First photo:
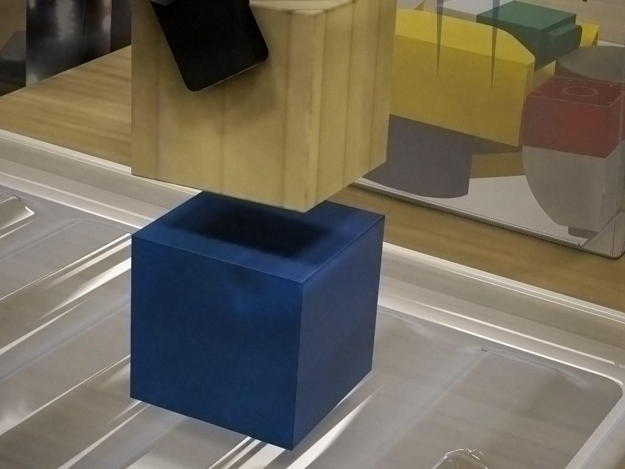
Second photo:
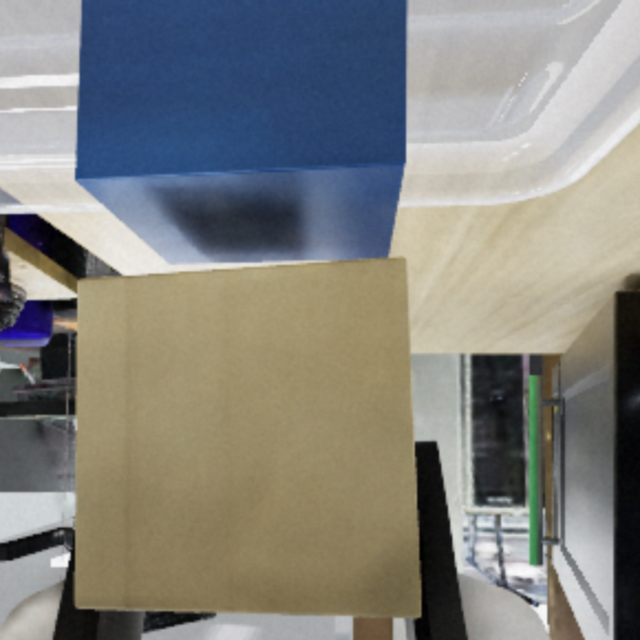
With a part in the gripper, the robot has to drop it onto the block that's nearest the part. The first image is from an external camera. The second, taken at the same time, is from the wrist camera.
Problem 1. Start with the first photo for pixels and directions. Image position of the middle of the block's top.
(262, 224)
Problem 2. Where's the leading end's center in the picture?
(261, 168)
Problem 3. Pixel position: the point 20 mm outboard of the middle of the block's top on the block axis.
(265, 156)
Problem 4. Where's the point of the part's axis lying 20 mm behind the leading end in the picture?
(264, 97)
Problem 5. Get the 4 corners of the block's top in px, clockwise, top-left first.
(129, 234), (226, 174), (387, 214), (303, 283)
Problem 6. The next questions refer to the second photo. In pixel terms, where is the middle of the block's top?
(258, 227)
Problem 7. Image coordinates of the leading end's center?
(259, 306)
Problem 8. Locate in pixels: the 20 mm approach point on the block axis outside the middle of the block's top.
(256, 329)
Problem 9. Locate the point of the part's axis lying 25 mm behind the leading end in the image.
(262, 438)
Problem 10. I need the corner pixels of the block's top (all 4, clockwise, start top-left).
(71, 180), (408, 162), (390, 259), (168, 265)
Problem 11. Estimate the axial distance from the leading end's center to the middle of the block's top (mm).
15.9
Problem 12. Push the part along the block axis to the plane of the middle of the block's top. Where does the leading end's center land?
(261, 224)
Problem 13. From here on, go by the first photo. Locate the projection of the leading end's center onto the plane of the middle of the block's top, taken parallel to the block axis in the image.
(259, 222)
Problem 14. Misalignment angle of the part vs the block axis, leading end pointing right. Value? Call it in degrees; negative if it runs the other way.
0.7
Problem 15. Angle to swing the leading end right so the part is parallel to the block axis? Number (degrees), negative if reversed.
-0.7
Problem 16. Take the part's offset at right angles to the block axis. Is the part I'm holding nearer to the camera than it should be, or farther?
It's farther than it should be.
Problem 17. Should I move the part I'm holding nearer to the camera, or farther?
I should move it nearer.
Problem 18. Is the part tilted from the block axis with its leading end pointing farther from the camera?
no
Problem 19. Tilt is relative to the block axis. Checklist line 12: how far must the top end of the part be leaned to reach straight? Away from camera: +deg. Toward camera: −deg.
-3.3°
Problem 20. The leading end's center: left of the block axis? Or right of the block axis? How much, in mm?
0.8 mm left
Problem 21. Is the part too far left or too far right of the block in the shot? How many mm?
Left, 0.8 mm
